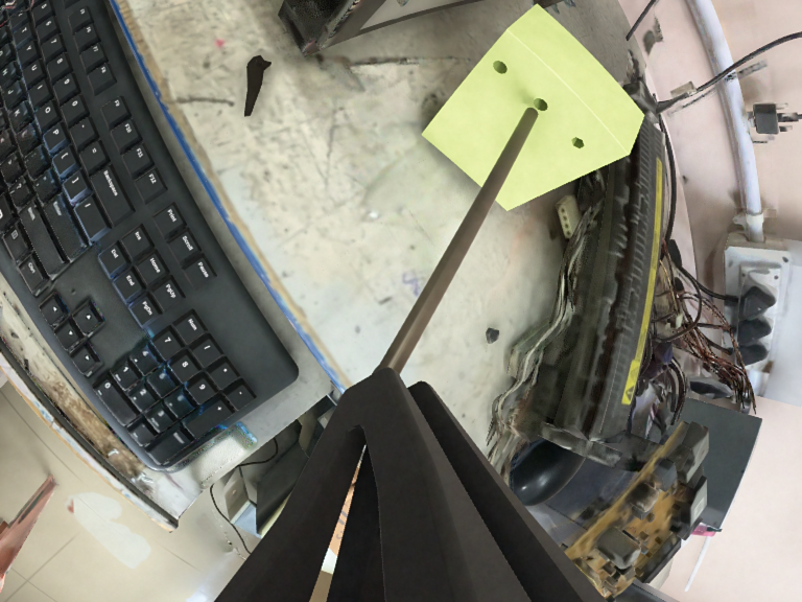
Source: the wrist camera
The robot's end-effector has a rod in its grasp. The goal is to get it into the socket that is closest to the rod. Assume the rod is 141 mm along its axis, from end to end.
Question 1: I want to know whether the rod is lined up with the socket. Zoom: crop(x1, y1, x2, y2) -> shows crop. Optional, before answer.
crop(470, 70, 580, 180)
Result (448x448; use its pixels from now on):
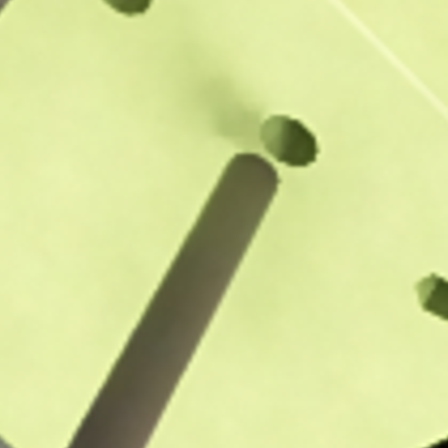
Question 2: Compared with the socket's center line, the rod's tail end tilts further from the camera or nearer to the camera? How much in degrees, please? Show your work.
If it were straight, the rod would be seen about 43° from end-on
It's seen about 35° from end-on
Its tail end leans 43 - 35 = 8° nearer to the camera, so its leading end points further from the camera
Final answer: nearer, 8 deg
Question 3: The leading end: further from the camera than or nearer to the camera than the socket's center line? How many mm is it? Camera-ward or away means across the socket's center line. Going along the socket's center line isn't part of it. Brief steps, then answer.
Leading end at (252, 176), socket at (289, 141)
Gap along the axis ≈ 5.4 mm
Pushed straight in, it lands at (274, 148)
Its miss has a component of 14.3 px further from the camera
Scale that way ≈ 7.23 px/mm
Offset = 14.3 / 7.23 = 2.0 mm
Final answer: further, 2.0 mm
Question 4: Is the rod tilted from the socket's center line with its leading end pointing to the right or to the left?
left
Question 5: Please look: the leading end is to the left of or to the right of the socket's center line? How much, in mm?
left, 0.8 mm
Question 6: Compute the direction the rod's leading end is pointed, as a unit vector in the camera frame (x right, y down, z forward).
[0.48, -0.80, 0.35]
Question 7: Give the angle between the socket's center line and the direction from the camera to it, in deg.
41 deg
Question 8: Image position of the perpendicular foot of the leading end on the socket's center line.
(267, 170)
